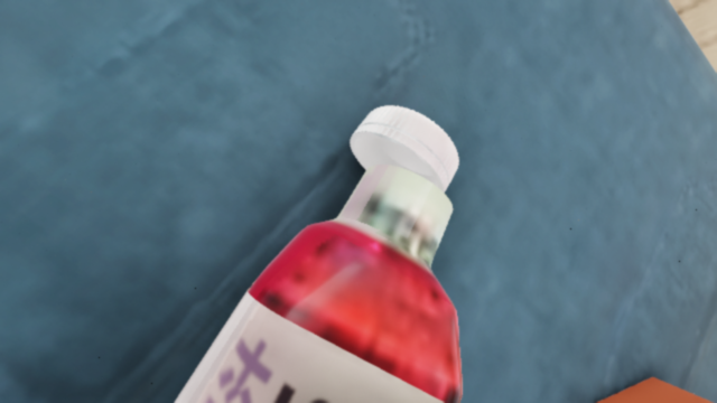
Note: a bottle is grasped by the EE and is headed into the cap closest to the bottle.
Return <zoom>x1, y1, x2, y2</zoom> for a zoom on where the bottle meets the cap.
<zoom>180, 20, 550, 390</zoom>
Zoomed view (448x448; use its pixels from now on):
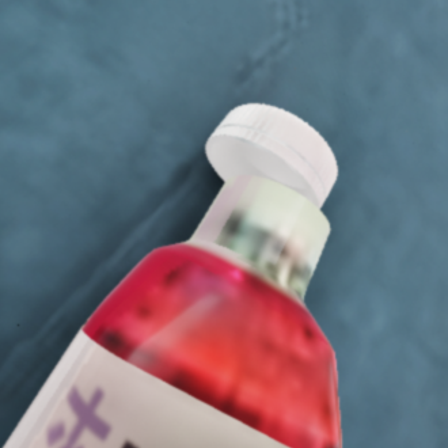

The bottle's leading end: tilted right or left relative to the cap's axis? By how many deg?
5 degrees left

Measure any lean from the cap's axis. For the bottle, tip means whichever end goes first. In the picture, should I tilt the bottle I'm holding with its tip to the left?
No
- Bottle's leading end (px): (274, 209)
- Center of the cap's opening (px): (259, 180)
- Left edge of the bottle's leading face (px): (224, 182)
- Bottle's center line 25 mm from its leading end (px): (235, 285)
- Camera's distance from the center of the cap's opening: 9.7 cm
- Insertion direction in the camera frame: [0.56, -0.80, 0.23]
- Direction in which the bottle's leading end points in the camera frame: [0.48, -0.83, 0.27]
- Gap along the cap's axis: 5.4 mm
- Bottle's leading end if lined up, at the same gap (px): (249, 194)
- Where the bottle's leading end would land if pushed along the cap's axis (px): (284, 195)
